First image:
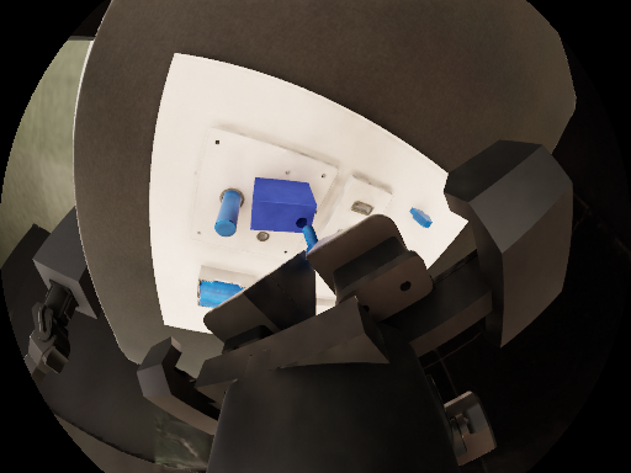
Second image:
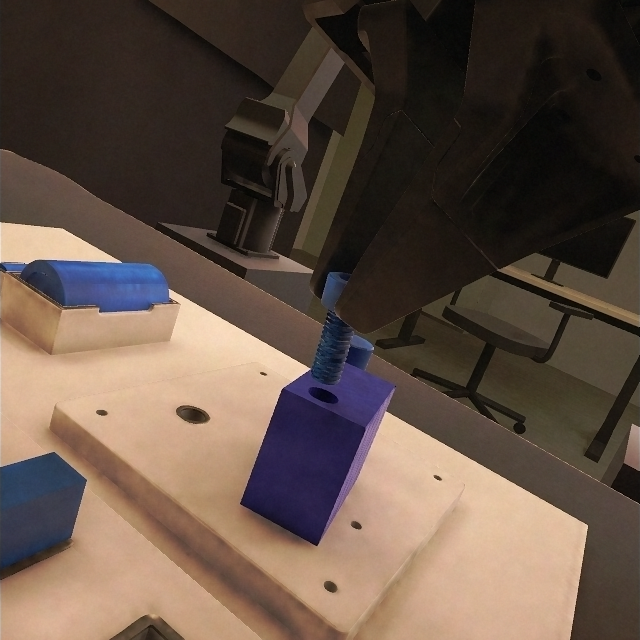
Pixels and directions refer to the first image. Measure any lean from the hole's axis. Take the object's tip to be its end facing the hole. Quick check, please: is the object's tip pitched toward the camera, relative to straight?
Yes

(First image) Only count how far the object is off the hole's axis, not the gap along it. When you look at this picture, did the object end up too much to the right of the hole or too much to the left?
right

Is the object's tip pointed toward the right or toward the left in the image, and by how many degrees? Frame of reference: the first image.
Toward the left, 3°

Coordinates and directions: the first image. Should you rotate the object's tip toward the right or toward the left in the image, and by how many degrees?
Toward the right, 3°

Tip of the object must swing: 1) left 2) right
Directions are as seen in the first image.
2

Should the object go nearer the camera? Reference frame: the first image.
Yes
